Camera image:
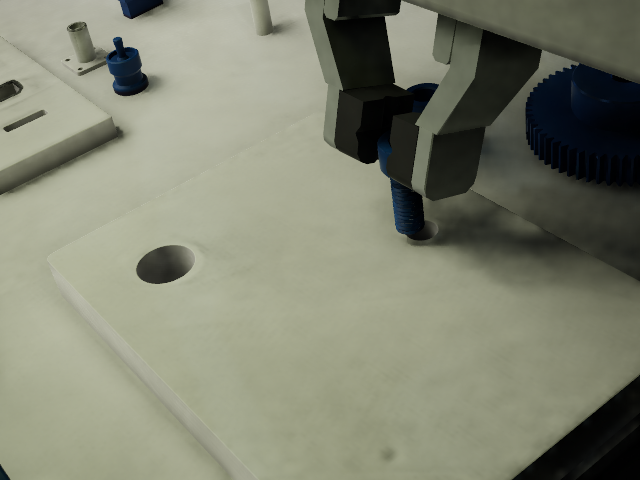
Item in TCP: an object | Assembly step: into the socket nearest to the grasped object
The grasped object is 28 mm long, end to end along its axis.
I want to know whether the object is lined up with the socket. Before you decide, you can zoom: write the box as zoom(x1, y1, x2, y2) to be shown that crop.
zoom(360, 160, 460, 260)
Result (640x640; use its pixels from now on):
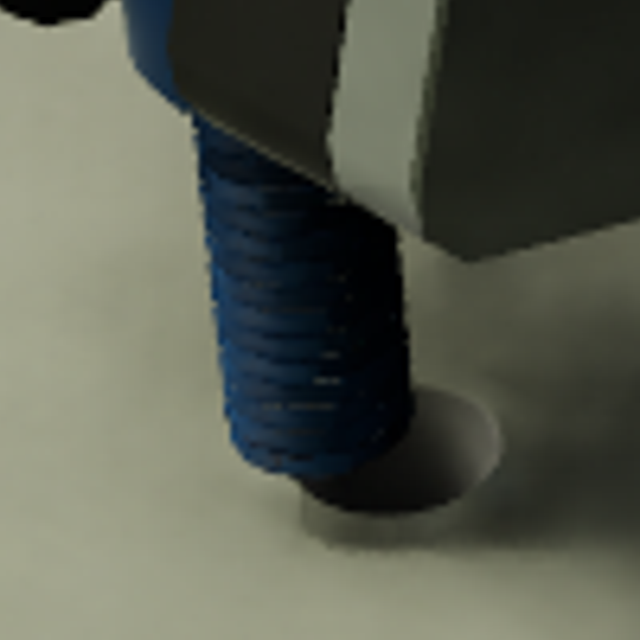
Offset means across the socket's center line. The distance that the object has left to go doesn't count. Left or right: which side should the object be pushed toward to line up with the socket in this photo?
right
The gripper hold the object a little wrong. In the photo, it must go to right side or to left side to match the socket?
Right side
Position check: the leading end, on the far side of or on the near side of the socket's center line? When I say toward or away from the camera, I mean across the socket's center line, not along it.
Near side
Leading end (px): (320, 419)
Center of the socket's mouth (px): (394, 446)
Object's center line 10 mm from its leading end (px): (301, 233)
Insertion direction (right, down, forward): [0.14, 0.78, 0.62]
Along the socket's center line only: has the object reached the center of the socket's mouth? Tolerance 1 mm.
No
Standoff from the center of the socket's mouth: 4.3 mm
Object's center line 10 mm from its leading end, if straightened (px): (299, 232)
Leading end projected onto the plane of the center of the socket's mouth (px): (329, 497)
